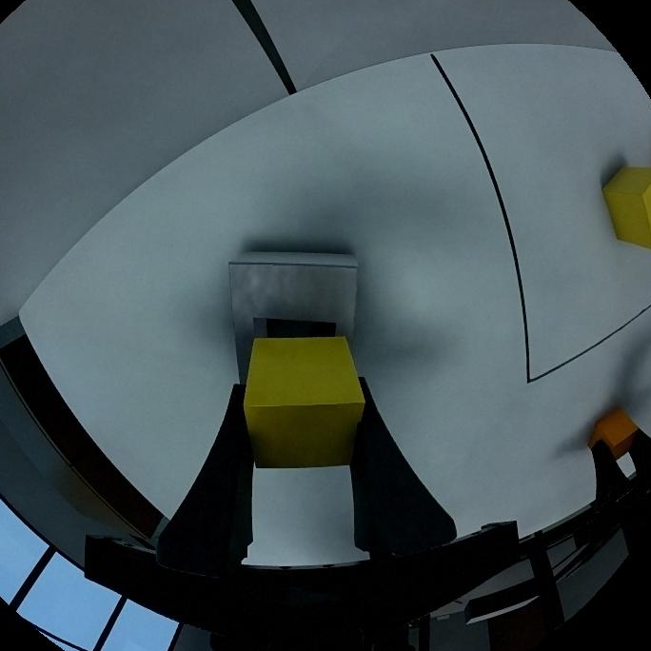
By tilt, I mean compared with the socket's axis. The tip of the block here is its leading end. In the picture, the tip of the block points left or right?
left

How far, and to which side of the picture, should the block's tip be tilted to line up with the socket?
13° to the right

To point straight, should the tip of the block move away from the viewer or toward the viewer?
away

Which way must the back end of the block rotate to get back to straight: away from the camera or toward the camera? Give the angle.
Toward the camera, 3°

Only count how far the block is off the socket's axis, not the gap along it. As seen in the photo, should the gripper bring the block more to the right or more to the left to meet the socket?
It should bring it more to the left.

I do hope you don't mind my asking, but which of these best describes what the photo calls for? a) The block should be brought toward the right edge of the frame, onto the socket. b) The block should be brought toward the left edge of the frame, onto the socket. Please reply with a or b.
b
